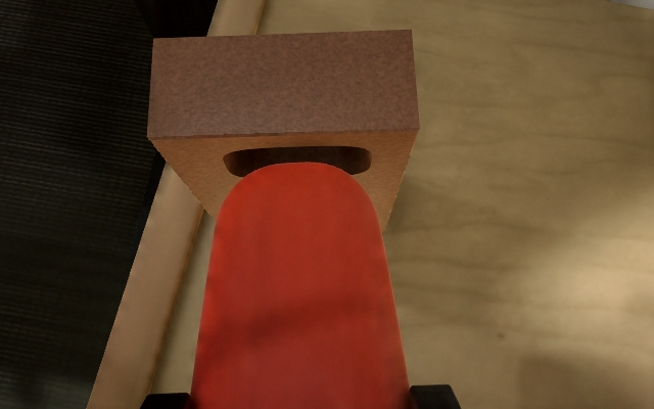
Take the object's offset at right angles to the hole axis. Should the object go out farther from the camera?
Yes
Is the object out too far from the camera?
No
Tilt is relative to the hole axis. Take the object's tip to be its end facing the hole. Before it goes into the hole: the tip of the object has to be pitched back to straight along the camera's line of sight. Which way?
Toward the lens
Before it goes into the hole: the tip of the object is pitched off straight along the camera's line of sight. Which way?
Away from the lens
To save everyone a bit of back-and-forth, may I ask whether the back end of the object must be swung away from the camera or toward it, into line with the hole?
Away
